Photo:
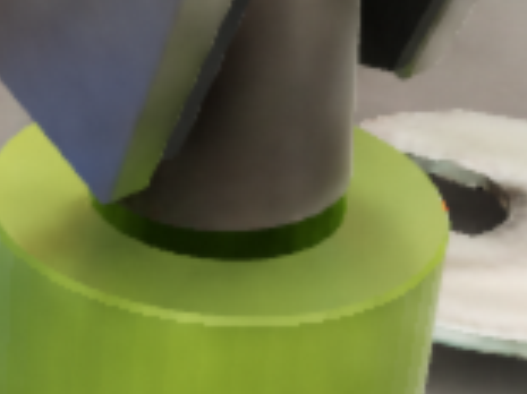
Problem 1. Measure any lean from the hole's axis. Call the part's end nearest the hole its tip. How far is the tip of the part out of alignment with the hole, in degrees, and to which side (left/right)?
4 degrees, right

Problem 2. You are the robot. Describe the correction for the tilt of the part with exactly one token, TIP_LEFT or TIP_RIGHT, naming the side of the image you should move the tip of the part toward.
TIP_LEFT

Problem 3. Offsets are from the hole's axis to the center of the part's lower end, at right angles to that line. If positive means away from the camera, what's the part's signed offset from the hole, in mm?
-3.2 mm

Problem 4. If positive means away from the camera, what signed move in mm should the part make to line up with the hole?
+3.2 mm

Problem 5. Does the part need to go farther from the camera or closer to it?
Farther from the camera, by 3.2 mm.
